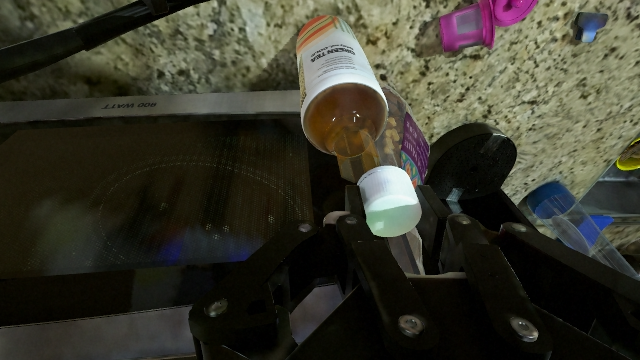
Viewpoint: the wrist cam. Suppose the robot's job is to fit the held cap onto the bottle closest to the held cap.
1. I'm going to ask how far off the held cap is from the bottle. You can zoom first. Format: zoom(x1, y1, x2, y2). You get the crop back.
zoom(290, 100, 440, 250)
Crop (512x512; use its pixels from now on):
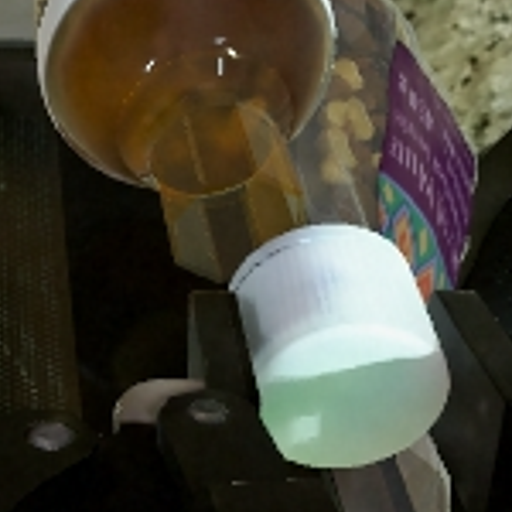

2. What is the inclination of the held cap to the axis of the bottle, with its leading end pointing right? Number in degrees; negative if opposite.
+6

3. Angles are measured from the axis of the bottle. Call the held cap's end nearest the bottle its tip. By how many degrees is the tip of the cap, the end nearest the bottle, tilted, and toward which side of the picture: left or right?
6° to the right

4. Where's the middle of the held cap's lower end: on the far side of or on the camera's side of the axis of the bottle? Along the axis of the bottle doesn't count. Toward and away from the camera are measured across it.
Far side

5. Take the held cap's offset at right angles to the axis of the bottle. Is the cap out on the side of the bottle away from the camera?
Yes

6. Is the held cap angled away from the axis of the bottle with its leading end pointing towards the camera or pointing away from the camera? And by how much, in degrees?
5° away
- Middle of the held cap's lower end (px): (318, 298)
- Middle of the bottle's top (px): (237, 229)
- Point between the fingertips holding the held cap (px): (323, 344)
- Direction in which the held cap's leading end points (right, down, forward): [0.03, -0.64, 0.77]

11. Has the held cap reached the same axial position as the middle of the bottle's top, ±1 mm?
No
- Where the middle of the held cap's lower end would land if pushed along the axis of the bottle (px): (293, 229)
